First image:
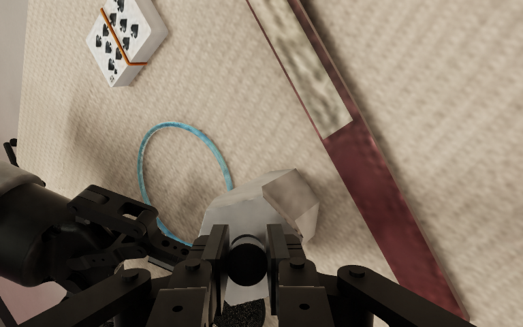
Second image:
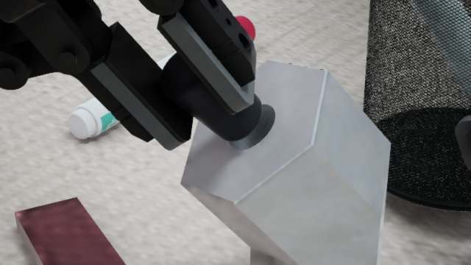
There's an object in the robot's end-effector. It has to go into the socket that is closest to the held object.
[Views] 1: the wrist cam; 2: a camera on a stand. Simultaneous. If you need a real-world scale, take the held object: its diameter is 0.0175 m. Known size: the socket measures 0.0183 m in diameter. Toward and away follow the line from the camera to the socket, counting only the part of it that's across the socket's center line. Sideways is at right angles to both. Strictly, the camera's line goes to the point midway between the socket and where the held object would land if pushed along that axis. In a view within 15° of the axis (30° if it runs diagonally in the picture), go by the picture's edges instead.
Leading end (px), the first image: (247, 254)
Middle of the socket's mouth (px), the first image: (246, 251)
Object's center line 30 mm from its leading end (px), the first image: (246, 264)
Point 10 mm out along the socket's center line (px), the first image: (246, 258)
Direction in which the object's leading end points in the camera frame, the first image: [-0.04, 0.12, 0.99]
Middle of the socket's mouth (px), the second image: (251, 127)
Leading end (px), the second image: (241, 118)
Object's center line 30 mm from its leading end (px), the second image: (183, 72)
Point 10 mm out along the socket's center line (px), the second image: (233, 108)
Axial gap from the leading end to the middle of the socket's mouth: 4.9 mm
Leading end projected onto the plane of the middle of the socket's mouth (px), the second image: (250, 128)
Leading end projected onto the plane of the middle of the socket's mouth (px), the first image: (247, 251)
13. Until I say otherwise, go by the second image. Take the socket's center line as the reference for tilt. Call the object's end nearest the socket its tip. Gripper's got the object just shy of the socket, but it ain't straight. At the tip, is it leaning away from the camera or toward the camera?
Away
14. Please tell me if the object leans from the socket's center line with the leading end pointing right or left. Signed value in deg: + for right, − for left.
+5
